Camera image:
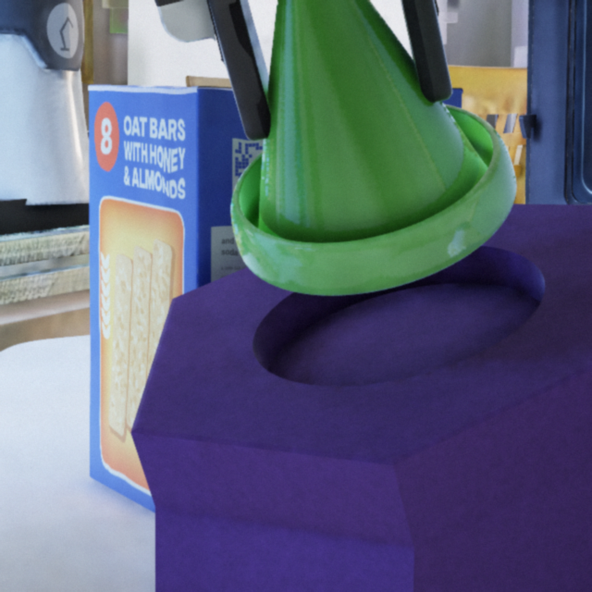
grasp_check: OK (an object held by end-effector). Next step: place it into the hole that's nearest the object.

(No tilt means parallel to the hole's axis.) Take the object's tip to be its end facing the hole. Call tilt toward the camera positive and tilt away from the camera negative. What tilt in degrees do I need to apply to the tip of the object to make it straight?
+9°

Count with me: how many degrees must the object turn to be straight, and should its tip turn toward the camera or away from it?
9 degrees, toward the camera.

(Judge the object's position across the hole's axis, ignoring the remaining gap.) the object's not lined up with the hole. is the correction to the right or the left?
to the left

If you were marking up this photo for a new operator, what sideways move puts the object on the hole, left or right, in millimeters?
Left, 1 mm

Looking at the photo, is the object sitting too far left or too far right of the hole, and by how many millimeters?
Too far right, 1 mm

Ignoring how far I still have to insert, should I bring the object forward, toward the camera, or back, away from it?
I should bring it back.
